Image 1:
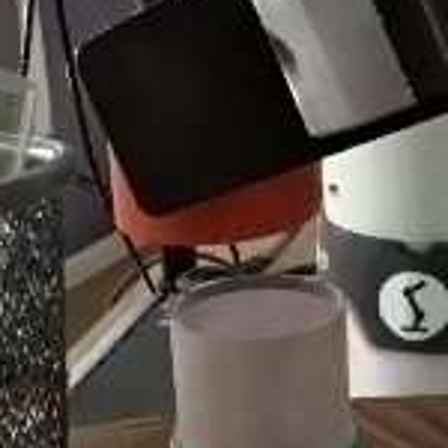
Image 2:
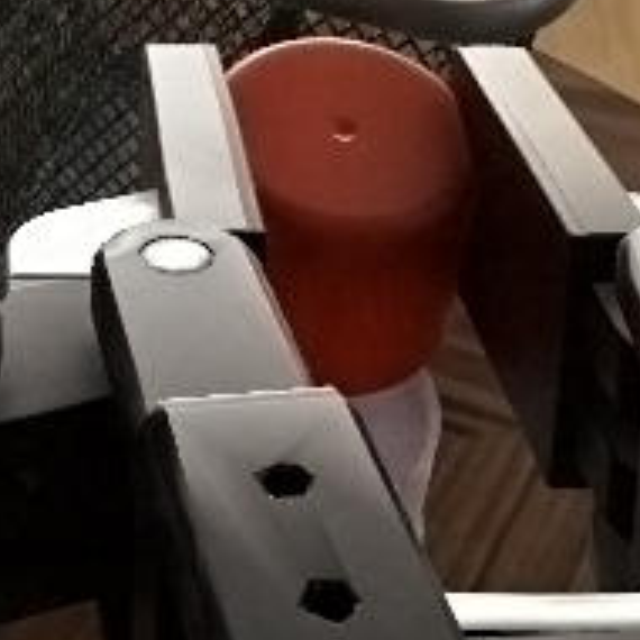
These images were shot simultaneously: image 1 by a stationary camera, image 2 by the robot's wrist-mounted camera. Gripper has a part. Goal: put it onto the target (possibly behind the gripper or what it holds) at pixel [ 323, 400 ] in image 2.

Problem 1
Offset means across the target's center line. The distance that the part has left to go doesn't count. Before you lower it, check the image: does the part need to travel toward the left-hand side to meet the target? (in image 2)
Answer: No
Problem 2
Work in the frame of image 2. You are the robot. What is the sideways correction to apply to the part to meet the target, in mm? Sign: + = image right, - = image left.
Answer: +3 mm
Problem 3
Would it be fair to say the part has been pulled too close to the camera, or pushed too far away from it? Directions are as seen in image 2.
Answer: pushed
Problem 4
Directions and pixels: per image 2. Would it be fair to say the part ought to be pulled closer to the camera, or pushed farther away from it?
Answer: pulled
